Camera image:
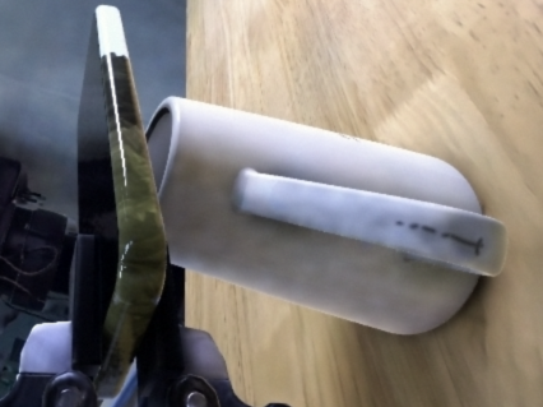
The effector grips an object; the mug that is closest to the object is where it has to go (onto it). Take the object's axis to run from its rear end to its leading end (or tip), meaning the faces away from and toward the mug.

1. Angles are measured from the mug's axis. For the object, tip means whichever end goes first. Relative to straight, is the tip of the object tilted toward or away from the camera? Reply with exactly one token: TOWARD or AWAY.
AWAY
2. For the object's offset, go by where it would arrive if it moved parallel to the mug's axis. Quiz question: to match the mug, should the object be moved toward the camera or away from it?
Away from it
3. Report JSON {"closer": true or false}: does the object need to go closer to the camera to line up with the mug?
{"closer": false}
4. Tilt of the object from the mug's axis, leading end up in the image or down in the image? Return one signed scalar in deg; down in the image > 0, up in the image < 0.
-11
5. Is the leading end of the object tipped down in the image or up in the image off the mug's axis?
up
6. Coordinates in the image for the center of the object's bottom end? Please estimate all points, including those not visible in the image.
[120, 163]
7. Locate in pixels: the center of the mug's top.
[146, 170]
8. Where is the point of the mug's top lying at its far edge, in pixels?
[132, 167]
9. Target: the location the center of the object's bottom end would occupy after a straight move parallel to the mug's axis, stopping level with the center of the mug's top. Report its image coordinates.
[156, 172]
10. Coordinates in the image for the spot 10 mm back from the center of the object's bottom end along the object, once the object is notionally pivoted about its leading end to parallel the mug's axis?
[95, 156]
